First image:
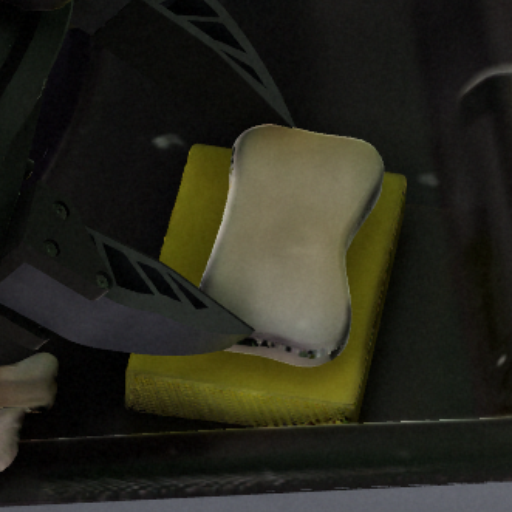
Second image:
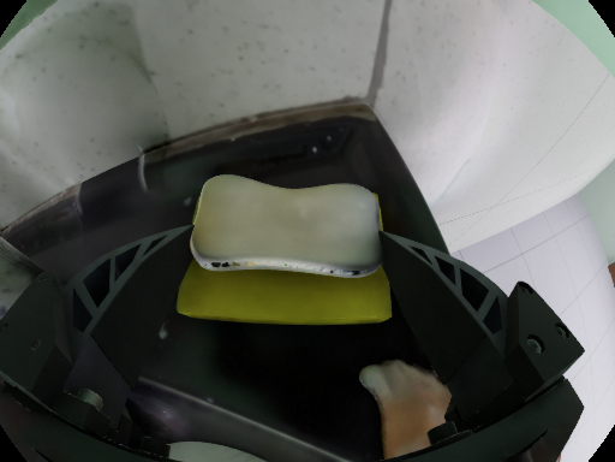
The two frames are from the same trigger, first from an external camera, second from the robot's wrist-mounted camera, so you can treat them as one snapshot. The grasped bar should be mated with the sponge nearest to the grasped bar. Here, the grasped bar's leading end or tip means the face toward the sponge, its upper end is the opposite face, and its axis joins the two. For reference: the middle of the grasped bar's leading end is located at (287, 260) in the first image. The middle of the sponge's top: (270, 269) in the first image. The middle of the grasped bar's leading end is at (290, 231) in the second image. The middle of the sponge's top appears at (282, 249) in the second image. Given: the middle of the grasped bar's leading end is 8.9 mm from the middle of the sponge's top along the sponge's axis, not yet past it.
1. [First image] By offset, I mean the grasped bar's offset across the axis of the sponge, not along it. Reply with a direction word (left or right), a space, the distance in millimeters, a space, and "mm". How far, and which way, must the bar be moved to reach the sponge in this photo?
left 5.0 mm
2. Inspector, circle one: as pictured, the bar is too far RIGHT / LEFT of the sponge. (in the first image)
Right
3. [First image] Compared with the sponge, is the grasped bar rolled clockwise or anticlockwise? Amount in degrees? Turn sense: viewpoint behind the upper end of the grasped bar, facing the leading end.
Anticlockwise, 0.3 degrees
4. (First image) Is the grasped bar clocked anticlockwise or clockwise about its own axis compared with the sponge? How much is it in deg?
Anticlockwise, 0.3 degrees
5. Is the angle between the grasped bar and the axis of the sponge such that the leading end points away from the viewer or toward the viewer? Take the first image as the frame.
Away
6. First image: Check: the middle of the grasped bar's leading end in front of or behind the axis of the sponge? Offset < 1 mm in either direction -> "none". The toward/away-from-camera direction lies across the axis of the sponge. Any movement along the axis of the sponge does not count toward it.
In front
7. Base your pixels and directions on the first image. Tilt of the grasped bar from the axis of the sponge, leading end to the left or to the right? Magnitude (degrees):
Left, 3.4 degrees
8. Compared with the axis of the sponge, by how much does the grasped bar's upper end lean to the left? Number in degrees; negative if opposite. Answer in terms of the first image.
-3.4
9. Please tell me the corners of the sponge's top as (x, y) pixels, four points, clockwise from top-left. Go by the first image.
(189, 140), (412, 170), (355, 404), (123, 372)
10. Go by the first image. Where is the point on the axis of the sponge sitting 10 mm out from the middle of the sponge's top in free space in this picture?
(271, 246)
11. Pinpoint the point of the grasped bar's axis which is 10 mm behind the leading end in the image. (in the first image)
(289, 239)
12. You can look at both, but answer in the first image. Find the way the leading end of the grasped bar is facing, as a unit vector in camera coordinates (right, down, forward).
[-0.10, 0.63, 0.77]
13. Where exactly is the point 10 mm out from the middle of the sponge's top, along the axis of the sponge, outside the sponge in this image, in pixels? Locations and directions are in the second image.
(280, 241)
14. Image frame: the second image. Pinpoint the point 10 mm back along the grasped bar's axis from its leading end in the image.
(291, 220)
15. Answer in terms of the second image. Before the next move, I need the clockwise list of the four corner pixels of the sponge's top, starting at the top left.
(196, 191), (378, 191), (393, 319), (174, 313)
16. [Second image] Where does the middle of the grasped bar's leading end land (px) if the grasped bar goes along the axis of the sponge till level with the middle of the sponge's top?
(291, 239)
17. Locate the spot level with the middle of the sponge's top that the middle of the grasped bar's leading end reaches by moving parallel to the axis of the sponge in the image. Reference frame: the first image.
(286, 281)
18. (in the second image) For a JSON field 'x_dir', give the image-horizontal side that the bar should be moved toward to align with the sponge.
left
